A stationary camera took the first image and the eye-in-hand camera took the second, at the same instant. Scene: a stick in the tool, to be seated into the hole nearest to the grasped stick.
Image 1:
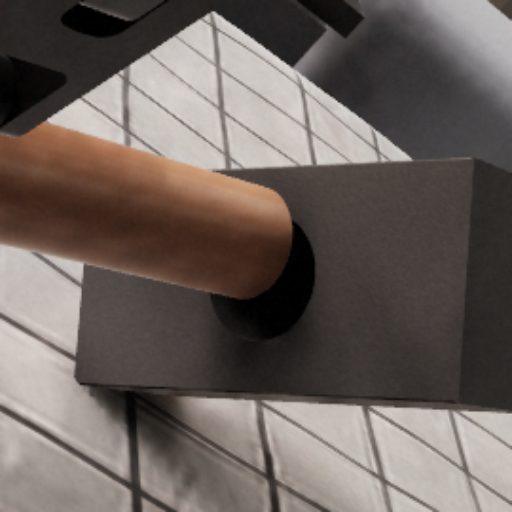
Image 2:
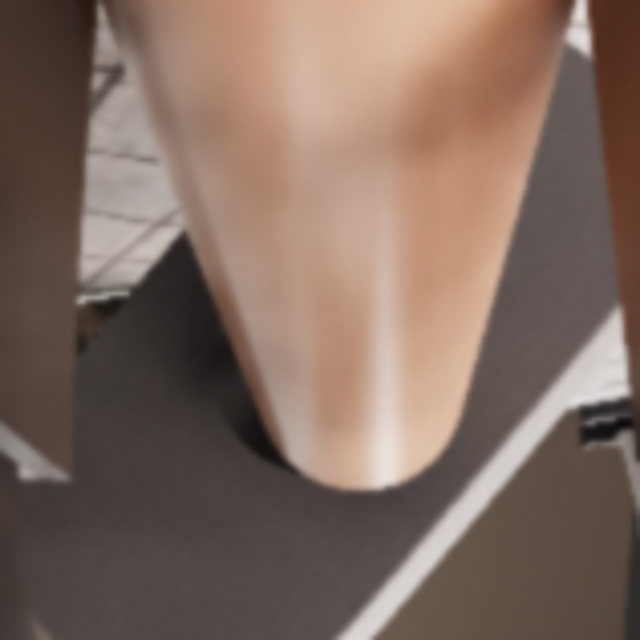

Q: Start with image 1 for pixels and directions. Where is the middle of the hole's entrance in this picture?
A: (261, 276)
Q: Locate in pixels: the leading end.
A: (253, 243)
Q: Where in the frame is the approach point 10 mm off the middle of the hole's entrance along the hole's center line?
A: (235, 270)
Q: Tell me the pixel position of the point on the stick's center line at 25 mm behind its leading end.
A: (171, 221)
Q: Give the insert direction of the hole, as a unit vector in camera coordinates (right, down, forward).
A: [0.55, 0.11, 0.83]
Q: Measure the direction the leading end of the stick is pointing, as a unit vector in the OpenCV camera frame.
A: [0.69, 0.16, 0.71]
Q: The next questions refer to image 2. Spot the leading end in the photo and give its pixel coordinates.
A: (360, 390)
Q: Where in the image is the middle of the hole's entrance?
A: (320, 361)
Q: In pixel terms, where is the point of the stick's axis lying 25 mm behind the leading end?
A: (358, 341)
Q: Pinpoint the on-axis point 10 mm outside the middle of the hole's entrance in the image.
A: (305, 351)
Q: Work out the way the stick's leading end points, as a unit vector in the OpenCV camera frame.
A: [-0.05, 0.33, 0.94]
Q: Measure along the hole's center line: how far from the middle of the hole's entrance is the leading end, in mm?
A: 3.0 mm
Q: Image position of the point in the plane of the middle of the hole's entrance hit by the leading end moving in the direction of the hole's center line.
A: (364, 392)
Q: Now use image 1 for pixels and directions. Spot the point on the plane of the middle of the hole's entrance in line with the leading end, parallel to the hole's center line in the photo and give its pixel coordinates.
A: (261, 245)
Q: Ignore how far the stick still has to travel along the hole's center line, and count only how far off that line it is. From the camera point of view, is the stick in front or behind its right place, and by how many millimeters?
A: Behind, 2.0 mm
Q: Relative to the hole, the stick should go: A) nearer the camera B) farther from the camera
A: A
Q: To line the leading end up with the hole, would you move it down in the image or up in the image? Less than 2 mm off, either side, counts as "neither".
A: down
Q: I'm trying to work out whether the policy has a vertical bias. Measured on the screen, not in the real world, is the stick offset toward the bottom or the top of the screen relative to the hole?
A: Top
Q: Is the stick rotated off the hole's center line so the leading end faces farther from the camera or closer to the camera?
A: closer
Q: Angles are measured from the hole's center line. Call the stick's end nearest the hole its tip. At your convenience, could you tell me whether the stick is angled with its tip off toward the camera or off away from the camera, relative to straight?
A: Toward
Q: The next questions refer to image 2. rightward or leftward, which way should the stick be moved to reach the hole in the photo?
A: leftward
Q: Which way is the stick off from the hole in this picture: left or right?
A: right
